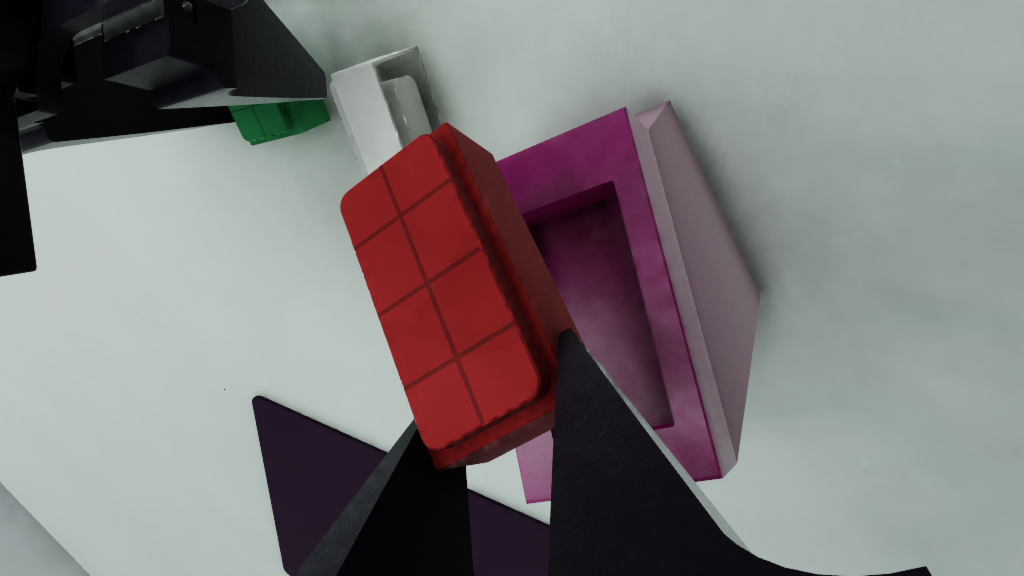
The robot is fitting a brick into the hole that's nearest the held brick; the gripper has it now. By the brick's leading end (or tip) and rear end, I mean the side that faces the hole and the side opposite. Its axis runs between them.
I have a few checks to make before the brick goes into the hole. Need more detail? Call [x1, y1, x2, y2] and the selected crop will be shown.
[260, 10, 790, 540]
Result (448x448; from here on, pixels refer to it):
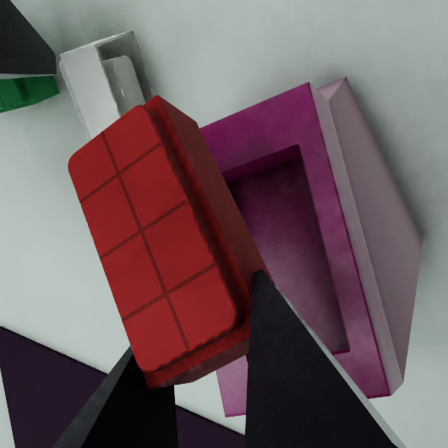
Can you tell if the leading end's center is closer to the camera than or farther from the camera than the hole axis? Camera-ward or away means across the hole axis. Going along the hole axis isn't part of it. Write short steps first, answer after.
Leading end at (193, 245), hole at (273, 257)
Gap along the axis ≈ 35.4 mm
Pushed straight in, it lands at (249, 252)
Its miss has a component of 24.9 px farther from the camera
Scale that way ≈ 2.86 px/mm
Offset = 24.9 / 2.86 = 8.7 mm
=> farther
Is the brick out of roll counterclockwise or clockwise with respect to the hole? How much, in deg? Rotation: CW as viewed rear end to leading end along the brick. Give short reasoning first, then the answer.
Across its leading end, its midline runs from (152, 151) to (241, 357)
Matched to the hole, that would run from (175, 138) to (213, 367)
So it's rolled about 15° counterclockwise
=> 15° counterclockwise
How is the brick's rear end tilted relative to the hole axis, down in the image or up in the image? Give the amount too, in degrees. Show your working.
Leading end at (193, 245)
20 mm back along its center line: (151, 233)
If it were straight, that would be at (149, 240)
The difference has a component of 7.2 px up in the image
At about 4.28 px/mm, that's 7.2 / 4.28 = 1.7 mm
Its rear end leans asin(1.7 / 20) = 5° that way, so its leading end points down in the image
=> 5° up
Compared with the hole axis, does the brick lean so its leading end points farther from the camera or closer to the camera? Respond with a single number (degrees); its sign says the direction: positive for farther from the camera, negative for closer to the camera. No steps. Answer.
1
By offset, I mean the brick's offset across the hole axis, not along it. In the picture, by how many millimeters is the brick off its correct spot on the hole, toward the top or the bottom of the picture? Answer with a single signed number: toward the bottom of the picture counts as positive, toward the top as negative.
-0.8 mm
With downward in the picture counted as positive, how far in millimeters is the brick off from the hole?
-0.8 mm
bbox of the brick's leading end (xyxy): [112, 120, 296, 383]
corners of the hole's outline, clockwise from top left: (208, 177), (298, 143), (351, 351), (248, 369)
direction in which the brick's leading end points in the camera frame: [0.46, 0.16, 0.87]
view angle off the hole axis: 22°
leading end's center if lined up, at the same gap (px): (221, 251)
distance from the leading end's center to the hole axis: 8.7 mm
